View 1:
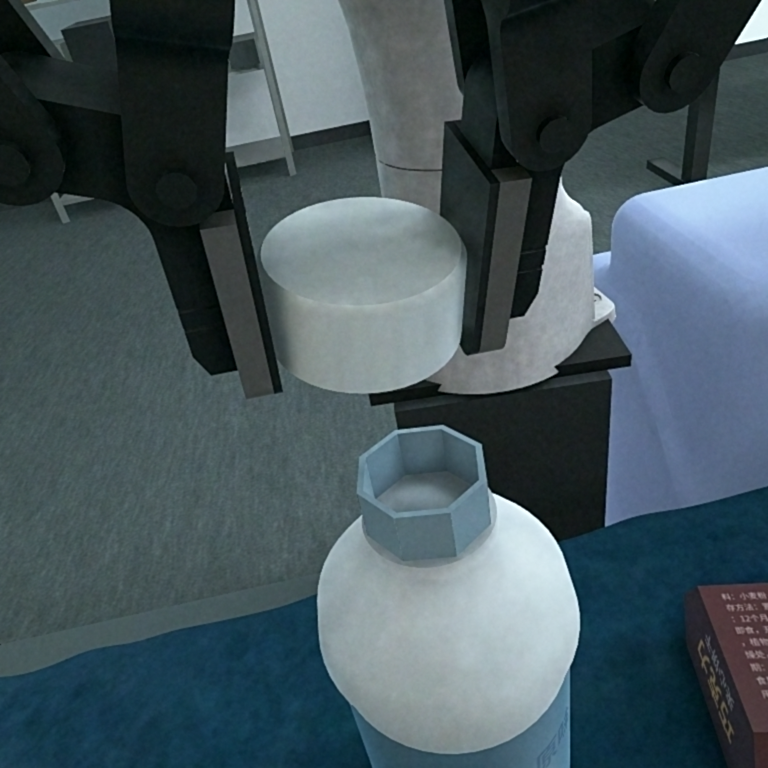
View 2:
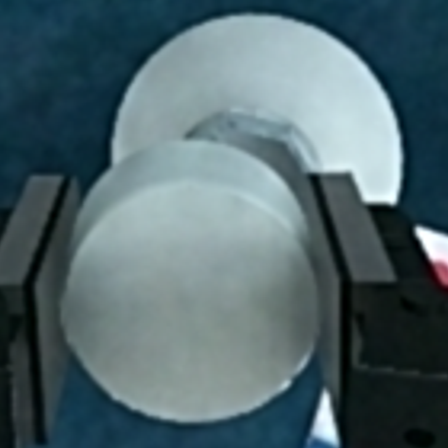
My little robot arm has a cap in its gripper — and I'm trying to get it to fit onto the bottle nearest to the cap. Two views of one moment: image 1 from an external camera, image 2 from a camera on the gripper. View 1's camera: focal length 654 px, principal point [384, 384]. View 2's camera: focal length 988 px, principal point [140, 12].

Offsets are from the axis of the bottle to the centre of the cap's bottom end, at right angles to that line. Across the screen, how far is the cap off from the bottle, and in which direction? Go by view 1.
5.5 mm to the left
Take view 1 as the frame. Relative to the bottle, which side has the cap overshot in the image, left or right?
Left
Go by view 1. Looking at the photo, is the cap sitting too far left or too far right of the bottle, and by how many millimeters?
Too far left, 5.5 mm
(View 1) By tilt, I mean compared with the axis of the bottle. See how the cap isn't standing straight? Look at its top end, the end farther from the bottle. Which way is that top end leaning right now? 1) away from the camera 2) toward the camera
2
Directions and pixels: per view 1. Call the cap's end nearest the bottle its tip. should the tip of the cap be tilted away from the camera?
no
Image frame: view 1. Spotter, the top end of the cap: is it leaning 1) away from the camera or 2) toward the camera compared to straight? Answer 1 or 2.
2
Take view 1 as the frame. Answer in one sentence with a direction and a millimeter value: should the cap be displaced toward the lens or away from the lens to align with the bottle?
It should be displaced 0.8 mm away from the lens.
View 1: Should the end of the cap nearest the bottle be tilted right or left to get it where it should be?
right
